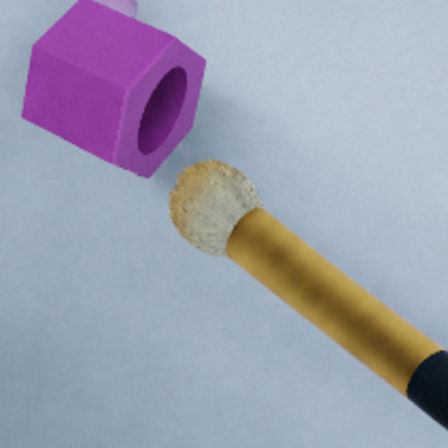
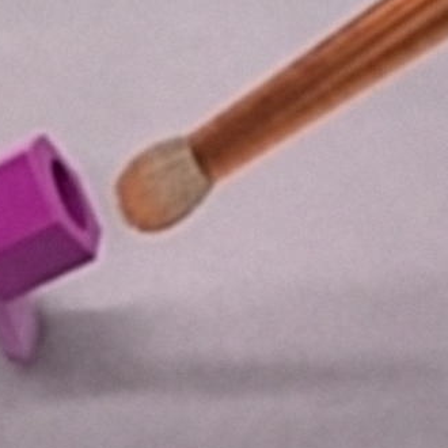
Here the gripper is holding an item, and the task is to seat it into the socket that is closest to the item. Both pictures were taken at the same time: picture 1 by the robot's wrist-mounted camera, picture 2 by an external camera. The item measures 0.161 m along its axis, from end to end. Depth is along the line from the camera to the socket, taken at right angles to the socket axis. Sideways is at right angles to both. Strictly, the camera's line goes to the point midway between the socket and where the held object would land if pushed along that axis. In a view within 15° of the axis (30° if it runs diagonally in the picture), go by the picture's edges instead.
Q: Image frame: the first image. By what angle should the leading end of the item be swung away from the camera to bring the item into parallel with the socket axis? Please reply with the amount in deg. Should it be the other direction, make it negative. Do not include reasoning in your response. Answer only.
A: -20

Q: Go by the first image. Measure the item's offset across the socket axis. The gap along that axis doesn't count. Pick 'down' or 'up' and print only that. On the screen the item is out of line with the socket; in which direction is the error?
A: down

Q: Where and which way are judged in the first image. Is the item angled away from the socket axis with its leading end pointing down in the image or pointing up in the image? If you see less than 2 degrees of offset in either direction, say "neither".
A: up

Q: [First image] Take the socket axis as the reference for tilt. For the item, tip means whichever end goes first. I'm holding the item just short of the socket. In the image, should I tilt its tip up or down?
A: Down

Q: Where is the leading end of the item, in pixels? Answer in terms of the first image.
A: [184, 181]

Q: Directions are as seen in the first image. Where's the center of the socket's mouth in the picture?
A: [162, 110]

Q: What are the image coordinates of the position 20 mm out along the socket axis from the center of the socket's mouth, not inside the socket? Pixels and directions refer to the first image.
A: [277, 163]

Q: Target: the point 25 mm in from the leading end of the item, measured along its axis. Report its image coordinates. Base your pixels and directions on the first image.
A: [290, 266]

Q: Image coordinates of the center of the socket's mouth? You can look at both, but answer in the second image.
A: [69, 194]

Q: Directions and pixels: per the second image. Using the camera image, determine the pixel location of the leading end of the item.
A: [123, 209]

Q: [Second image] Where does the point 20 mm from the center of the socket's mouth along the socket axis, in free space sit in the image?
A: [178, 137]

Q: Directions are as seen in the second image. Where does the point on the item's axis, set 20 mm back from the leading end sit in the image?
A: [231, 138]

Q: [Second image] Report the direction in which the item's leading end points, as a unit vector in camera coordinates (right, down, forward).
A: [-0.69, 0.47, 0.55]

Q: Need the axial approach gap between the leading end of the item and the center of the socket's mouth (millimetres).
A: 7.9

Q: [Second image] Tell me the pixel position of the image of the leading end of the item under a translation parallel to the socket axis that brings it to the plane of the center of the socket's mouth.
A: [78, 232]

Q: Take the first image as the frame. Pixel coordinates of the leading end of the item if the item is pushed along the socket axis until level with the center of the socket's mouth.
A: [141, 159]

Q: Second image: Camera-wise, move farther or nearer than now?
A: Farther

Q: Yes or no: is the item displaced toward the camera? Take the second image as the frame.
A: Yes

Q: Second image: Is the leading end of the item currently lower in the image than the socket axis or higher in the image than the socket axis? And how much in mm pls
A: 6.1 mm lower
